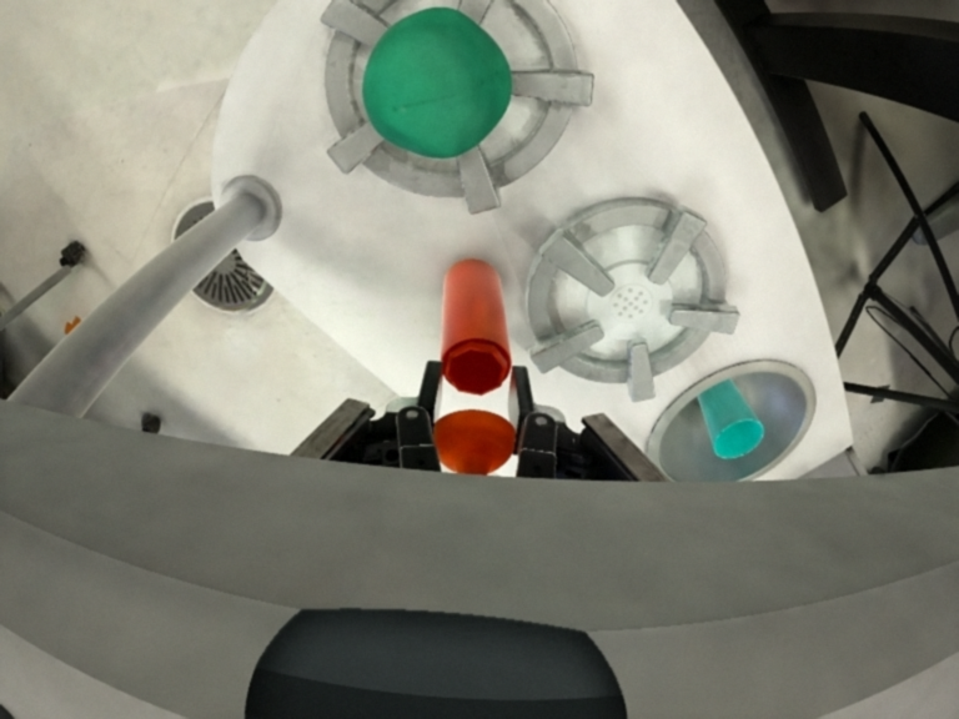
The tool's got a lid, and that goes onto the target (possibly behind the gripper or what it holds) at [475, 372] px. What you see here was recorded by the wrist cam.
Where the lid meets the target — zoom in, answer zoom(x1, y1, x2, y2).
zoom(350, 310, 580, 540)
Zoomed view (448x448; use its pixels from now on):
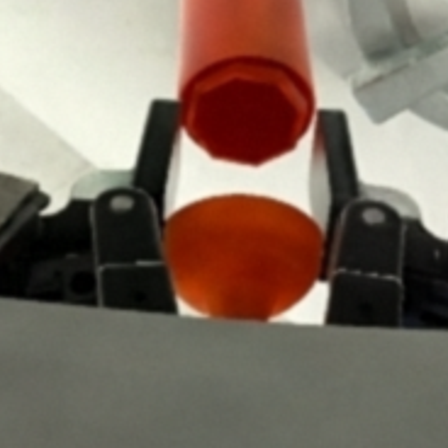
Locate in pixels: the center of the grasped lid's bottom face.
(241, 248)
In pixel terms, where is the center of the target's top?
(245, 121)
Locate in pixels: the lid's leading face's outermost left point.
(156, 242)
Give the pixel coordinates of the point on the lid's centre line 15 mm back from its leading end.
(237, 306)
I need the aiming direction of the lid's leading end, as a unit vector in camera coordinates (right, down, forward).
[0.03, -0.66, 0.75]
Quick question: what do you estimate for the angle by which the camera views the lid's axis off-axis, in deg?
51°
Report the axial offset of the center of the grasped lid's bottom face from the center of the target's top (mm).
42 mm
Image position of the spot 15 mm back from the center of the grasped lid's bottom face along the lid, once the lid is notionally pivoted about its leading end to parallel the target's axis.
(237, 303)
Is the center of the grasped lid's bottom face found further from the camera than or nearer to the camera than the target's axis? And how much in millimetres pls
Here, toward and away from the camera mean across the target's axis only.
0 mm
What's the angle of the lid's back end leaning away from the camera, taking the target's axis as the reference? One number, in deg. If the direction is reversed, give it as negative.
4
